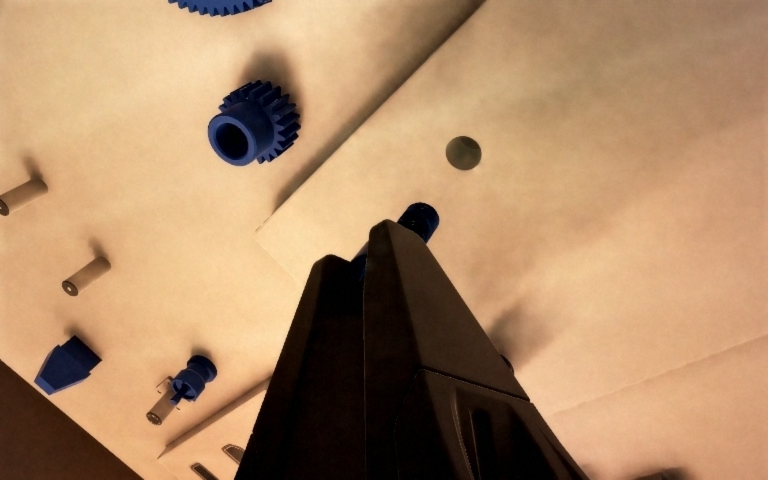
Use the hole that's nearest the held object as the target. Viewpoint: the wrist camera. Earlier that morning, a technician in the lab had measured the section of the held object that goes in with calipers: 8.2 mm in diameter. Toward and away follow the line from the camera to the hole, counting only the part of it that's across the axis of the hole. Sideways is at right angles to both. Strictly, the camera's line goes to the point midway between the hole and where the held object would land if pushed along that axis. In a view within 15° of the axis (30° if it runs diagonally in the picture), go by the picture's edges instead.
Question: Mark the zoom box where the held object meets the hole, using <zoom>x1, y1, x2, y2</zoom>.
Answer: <zoom>360, 90, 530, 260</zoom>
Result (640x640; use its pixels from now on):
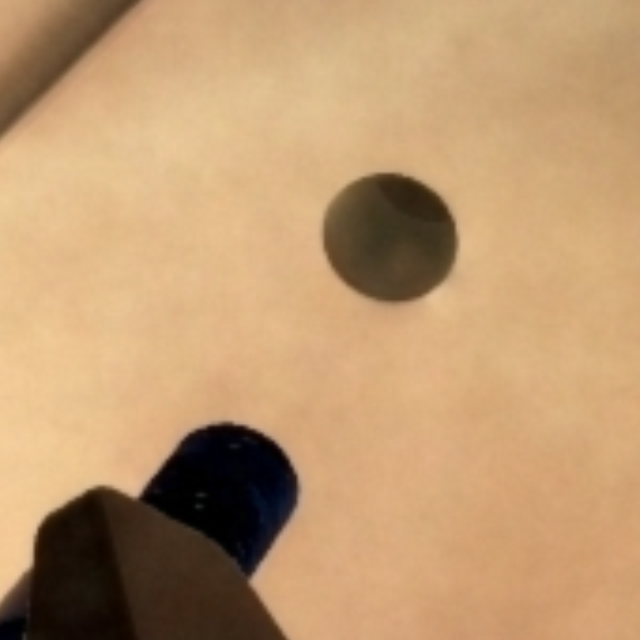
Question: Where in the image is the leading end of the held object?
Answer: (236, 479)
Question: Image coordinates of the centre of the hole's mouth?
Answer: (389, 238)
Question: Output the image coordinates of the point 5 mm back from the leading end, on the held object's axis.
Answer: (208, 517)
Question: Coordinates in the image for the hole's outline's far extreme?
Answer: (358, 291)
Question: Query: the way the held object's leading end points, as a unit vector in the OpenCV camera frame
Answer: [0.38, -0.48, 0.79]
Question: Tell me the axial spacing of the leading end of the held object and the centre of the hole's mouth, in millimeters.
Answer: 20.7 mm
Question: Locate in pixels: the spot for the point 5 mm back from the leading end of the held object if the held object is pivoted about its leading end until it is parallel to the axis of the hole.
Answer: (212, 519)
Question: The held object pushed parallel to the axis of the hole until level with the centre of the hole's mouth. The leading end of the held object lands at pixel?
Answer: (320, 336)
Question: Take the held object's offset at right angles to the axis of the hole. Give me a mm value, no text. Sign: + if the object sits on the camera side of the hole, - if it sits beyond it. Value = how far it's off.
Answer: -9.0
